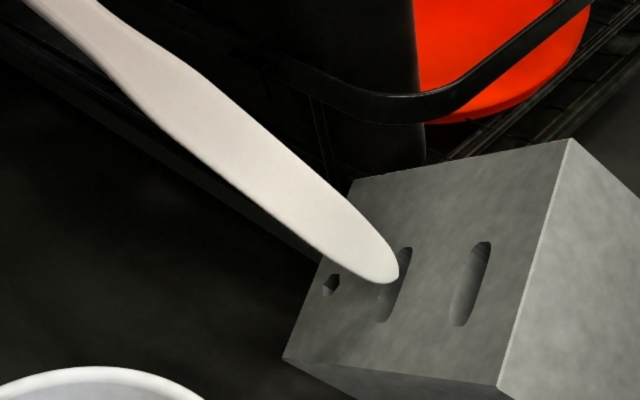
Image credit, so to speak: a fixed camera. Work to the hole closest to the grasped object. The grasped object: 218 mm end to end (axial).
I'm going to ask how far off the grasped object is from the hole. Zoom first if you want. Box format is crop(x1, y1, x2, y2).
crop(250, 130, 510, 390)
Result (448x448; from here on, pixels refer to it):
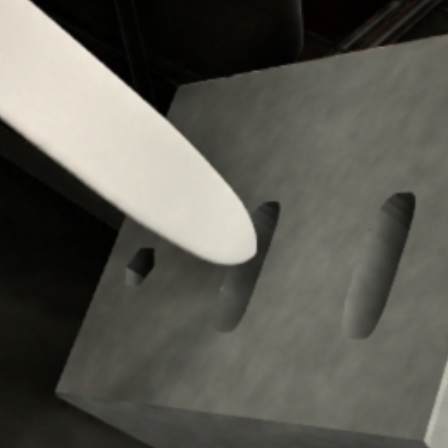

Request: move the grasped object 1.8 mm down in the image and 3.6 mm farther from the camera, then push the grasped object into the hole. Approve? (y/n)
No. Tilt the grasped object's rear end 5.1° down in the image and 8.6° closer to the camera, pivoting on its leading end. Then make that move, and push it straight in.

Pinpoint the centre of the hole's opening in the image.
(245, 265)

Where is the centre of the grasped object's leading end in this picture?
(251, 253)

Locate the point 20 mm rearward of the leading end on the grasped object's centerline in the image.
(142, 165)

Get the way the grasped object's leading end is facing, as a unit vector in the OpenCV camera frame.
[0.74, 0.60, 0.32]

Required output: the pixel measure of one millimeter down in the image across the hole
7.3

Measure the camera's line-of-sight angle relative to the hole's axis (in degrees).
54.8

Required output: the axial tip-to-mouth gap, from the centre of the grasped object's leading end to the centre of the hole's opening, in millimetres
2.7

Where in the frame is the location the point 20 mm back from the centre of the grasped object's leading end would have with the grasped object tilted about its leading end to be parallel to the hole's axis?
(142, 182)

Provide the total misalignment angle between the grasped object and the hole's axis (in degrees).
10.0
